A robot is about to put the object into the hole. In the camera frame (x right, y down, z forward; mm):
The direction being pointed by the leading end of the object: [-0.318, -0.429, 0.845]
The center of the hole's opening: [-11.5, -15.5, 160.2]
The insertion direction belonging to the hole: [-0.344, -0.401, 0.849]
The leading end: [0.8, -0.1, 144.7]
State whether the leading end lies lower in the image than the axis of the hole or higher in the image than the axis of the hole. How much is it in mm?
Lower, 7 mm

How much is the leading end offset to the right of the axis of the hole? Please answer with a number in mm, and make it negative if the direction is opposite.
4

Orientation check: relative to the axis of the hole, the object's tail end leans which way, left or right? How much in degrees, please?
Left, 1.6 degrees

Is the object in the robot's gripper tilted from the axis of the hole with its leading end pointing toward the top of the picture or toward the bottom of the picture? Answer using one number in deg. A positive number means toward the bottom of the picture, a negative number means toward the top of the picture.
-1.5
